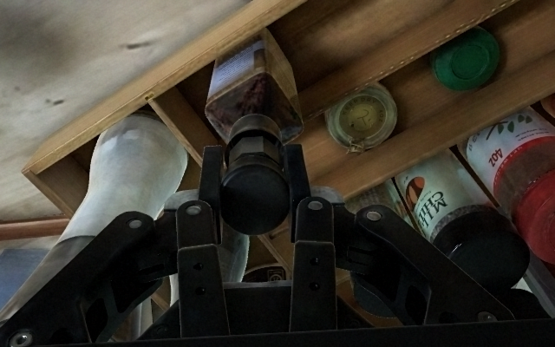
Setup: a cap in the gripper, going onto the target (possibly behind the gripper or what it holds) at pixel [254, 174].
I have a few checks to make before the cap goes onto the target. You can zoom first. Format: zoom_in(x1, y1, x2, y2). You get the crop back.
zoom_in(210, 100, 350, 240)
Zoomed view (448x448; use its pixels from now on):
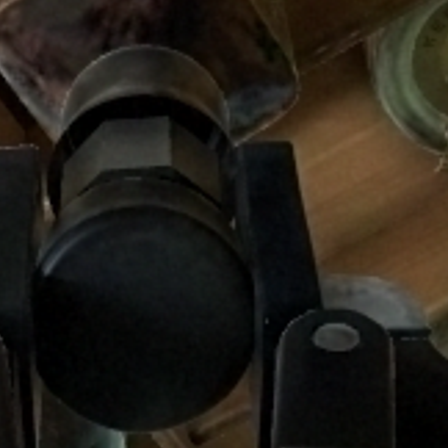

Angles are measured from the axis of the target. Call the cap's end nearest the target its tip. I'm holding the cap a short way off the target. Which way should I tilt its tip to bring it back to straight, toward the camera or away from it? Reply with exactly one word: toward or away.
toward

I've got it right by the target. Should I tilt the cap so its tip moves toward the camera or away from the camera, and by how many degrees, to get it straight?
Tip toward the camera, 16°

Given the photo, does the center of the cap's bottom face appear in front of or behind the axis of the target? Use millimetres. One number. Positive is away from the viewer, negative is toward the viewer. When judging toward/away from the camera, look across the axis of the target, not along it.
2.6

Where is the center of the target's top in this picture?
(143, 239)

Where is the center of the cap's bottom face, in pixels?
(141, 280)

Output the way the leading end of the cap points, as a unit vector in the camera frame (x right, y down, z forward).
[-0.06, -0.25, 0.97]

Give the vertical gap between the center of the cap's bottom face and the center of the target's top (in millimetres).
5.9 mm

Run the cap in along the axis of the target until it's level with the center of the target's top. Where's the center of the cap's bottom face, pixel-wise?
(141, 256)

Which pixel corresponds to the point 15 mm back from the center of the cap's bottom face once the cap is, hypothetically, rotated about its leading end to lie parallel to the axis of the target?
(141, 347)

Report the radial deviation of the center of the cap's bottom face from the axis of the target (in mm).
2.6 mm
